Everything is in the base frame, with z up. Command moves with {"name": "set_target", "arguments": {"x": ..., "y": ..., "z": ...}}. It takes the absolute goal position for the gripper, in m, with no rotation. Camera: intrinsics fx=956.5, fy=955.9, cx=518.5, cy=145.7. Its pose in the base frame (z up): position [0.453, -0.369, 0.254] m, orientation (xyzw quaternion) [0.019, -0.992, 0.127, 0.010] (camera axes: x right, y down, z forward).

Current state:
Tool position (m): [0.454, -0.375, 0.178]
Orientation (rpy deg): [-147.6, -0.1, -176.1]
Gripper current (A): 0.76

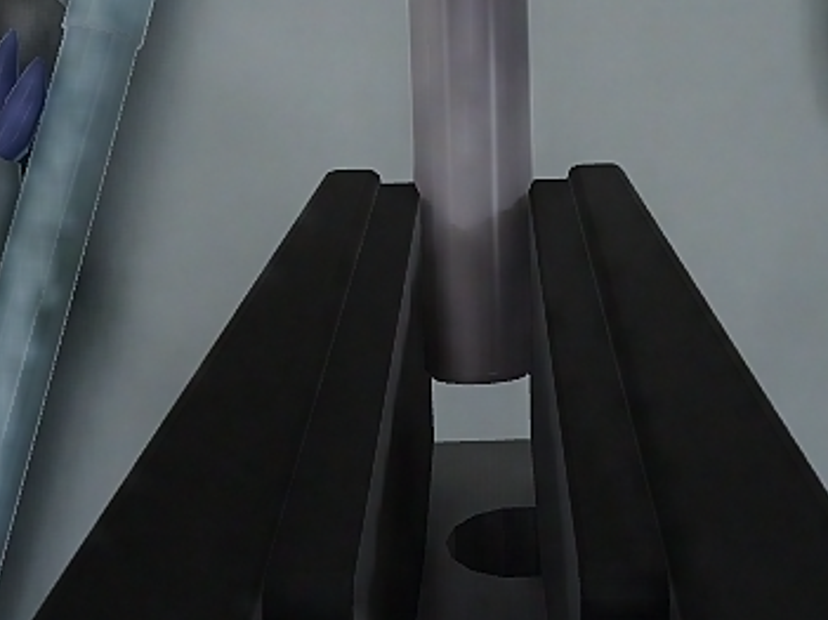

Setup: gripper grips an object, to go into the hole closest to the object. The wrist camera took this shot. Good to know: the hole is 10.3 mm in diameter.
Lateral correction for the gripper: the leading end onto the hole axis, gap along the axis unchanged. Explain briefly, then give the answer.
Now at [0.454, -0.375, 0.178]
Move by [-0.003, 0.001, 0.004]
x: 0.454 - 0.003 = 0.451
y: -0.375 + 0.001 = -0.374
z: 0.178 + 0.004 = 0.182
Final answer: {"name": "set_target", "arguments": {"x": 0.451, "y": -0.374, "z": 0.182}}

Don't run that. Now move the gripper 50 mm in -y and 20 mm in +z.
{"name": "set_target", "arguments": {"x": 0.454, "y": -0.425, "z": 0.198}}

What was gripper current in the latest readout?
0.76 A
